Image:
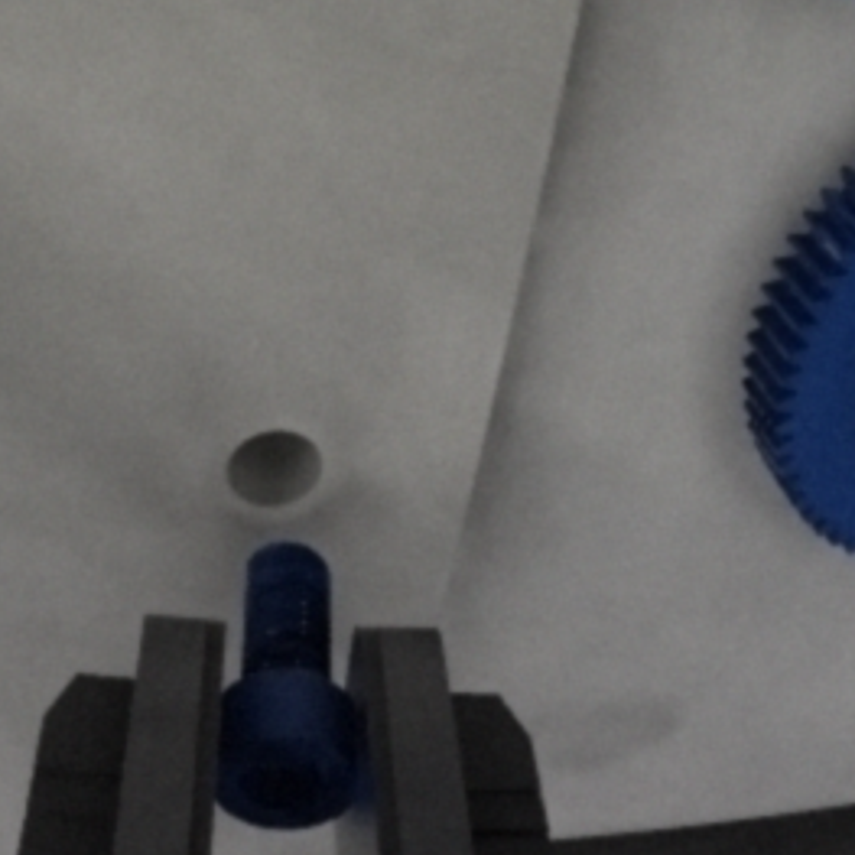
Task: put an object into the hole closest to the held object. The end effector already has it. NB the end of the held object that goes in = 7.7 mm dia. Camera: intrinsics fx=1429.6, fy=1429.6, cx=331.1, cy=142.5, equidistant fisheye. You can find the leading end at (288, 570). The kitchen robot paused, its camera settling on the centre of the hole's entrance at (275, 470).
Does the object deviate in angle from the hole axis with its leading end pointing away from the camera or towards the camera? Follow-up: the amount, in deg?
away, 2°

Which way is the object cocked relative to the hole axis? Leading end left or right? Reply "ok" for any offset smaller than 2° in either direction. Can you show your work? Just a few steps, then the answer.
Leading end at (288, 570)
20 mm back along its center line: (285, 727)
If it were straight, that would be at (320, 727)
The difference has a component of 34.9 px left
At about 12.17 px/mm, that's 34.9 / 12.17 = 2.9 mm
Its back end leans asin(2.9 / 20) = 8° that way, so its leading end points right
=> right

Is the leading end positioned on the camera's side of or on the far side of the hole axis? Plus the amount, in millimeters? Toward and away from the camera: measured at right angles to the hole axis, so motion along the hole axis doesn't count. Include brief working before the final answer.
Leading end at (288, 570), hole at (275, 470)
Gap along the axis ≈ 9.3 mm
Pushed straight in, it lands at (276, 509)
Its miss has a component of 38.2 px away from the camera
Scale that way ≈ 7.94 px/mm
Offset = 38.2 / 7.94 = 4.8 mm
=> far side, 4.8 mm

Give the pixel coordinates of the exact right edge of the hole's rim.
(321, 461)

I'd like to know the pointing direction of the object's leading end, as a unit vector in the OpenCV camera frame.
[-0.01, -0.41, 0.91]

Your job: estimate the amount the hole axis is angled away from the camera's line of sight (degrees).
38°

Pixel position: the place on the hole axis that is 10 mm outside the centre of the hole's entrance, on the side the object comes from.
(288, 536)
